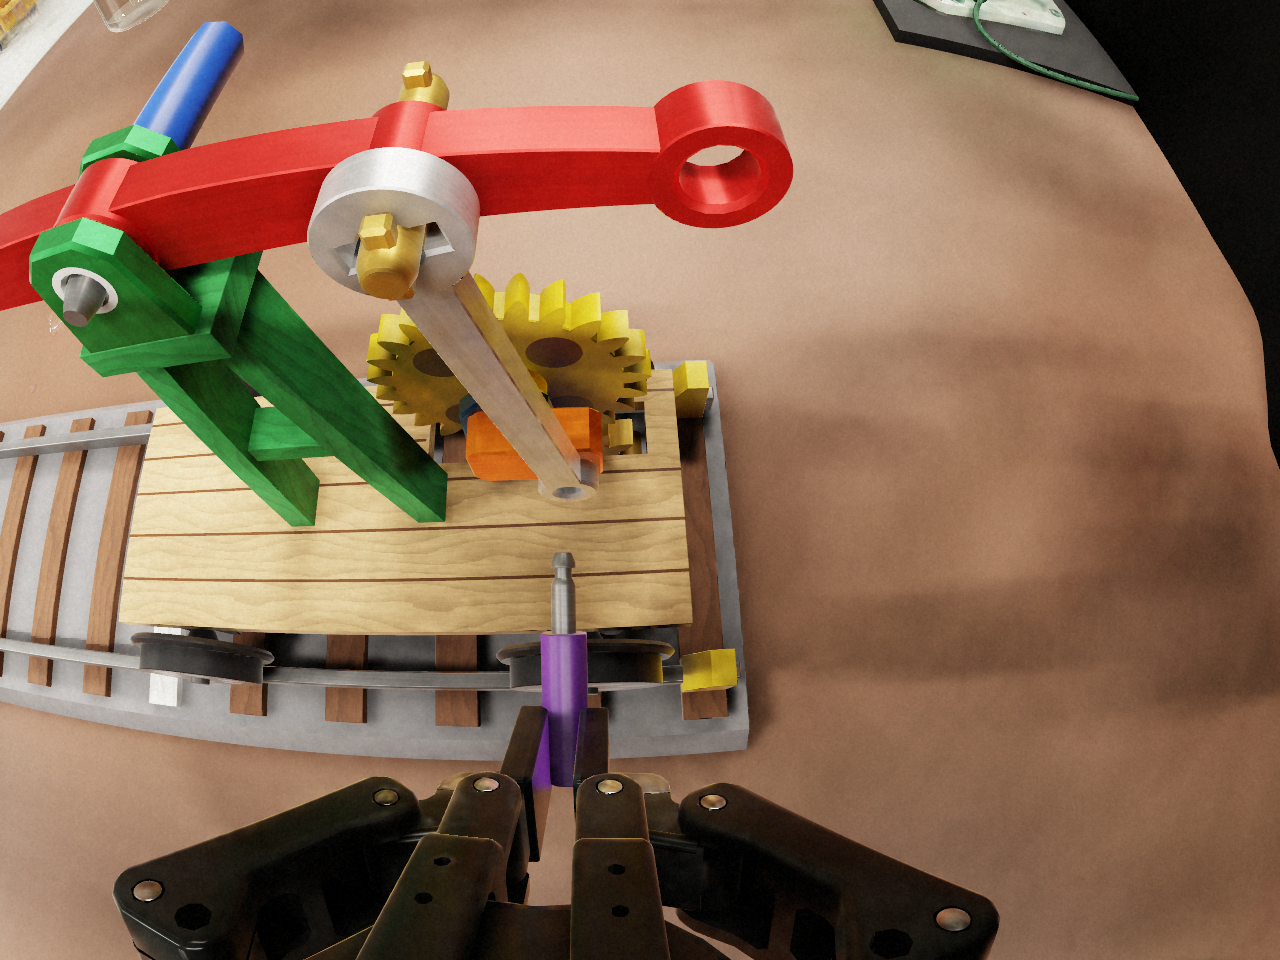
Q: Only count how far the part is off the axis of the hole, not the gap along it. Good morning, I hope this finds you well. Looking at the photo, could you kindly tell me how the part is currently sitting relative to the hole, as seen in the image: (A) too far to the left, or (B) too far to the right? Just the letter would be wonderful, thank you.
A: A

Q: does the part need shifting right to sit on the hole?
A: yes

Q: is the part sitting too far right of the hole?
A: no

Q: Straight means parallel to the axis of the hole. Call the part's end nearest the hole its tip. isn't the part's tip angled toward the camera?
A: yes

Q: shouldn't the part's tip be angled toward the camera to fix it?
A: no

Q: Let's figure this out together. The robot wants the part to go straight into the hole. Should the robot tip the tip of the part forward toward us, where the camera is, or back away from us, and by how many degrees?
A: Back away from us, 13 degrees.

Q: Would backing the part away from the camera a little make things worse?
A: Yes

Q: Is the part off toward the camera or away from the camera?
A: away from the camera
